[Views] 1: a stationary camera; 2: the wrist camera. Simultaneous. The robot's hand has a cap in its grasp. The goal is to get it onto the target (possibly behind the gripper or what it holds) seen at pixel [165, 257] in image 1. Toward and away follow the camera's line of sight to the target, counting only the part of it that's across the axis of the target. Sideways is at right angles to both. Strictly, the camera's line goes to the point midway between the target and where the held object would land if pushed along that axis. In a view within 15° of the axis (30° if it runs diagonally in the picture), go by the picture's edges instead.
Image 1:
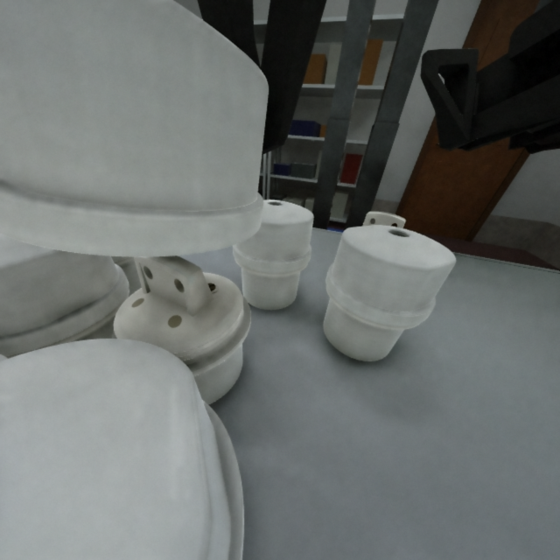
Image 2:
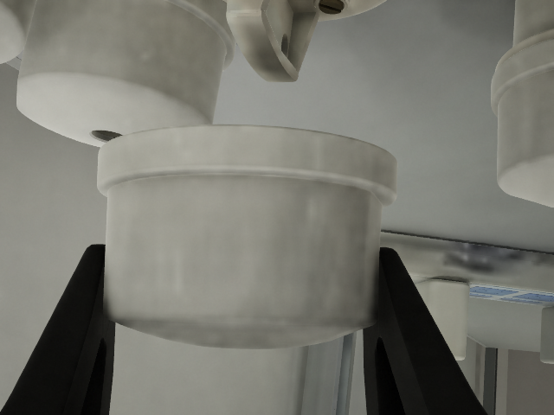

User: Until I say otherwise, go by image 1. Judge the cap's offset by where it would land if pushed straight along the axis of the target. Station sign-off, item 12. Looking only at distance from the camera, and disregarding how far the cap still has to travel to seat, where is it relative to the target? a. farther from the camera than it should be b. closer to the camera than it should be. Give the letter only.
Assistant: b

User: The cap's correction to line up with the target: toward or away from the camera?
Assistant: Away

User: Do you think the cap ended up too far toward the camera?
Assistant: Yes

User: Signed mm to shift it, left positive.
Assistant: 1.2 mm

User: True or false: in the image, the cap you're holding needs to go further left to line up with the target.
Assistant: True

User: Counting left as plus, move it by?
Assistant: 1.2 mm

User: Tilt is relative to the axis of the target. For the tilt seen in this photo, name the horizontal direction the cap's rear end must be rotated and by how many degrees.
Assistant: Left, 6°

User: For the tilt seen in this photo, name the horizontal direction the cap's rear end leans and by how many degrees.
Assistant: Right, 6°
